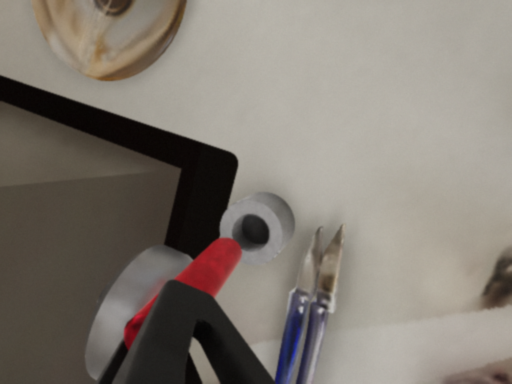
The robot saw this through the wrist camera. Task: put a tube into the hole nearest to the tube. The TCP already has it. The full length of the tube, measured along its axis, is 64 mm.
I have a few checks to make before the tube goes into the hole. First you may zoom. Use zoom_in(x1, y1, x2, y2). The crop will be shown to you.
zoom_in(130, 150, 290, 310)
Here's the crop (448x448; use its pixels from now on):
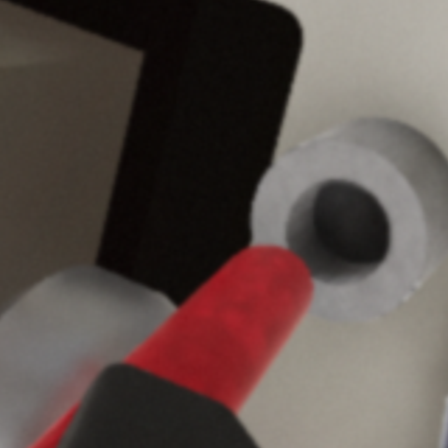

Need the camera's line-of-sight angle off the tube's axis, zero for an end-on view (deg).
29

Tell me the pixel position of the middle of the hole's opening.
x=336, y=232

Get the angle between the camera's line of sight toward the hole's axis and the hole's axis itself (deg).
26

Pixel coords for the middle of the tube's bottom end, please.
x=267, y=288

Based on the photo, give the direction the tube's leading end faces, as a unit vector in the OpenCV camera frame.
[0.25, -0.24, 0.94]

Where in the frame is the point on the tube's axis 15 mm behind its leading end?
x=228, y=333

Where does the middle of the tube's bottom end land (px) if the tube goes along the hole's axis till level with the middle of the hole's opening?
x=347, y=228

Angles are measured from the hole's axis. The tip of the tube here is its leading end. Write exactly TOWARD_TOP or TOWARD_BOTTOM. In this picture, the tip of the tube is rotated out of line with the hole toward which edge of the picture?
TOWARD_TOP

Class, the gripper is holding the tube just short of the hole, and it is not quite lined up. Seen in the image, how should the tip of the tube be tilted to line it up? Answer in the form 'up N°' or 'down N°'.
down 4°

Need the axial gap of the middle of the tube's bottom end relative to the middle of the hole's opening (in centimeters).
3.2
